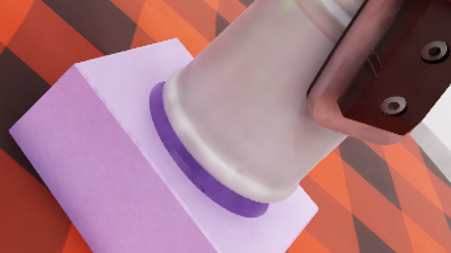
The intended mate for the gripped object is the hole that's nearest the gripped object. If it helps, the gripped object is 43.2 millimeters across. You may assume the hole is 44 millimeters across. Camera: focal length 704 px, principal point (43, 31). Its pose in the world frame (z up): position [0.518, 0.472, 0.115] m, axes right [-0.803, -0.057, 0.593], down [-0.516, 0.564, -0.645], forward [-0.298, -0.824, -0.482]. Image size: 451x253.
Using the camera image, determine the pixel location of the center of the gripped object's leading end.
(226, 135)
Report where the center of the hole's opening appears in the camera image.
(210, 145)
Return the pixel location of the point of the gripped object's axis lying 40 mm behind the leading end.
(335, 33)
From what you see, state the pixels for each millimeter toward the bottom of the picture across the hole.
3.8
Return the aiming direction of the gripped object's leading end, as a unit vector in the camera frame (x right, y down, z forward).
[-0.51, 0.68, 0.52]
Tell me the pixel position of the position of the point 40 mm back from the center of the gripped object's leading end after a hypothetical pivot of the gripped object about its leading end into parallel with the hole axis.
(346, 40)
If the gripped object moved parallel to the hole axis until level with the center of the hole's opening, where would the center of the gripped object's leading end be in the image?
(211, 147)
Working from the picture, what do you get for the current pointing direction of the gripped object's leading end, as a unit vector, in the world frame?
[-0.09, -0.01, -1.00]
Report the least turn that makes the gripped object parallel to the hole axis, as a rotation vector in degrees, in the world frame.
[1, -5, 0]
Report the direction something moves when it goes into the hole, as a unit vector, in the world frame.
[0.00, 0.00, -1.00]
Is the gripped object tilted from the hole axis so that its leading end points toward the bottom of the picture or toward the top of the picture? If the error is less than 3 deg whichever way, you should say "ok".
Down
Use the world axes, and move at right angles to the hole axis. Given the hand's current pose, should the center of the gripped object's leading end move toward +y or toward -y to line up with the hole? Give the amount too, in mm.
0 mm
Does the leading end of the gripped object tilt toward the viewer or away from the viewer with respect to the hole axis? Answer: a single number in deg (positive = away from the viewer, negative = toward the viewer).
4
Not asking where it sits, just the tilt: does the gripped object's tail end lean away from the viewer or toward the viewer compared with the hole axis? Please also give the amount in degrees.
Toward, 4 deg
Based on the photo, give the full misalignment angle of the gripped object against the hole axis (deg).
5 deg
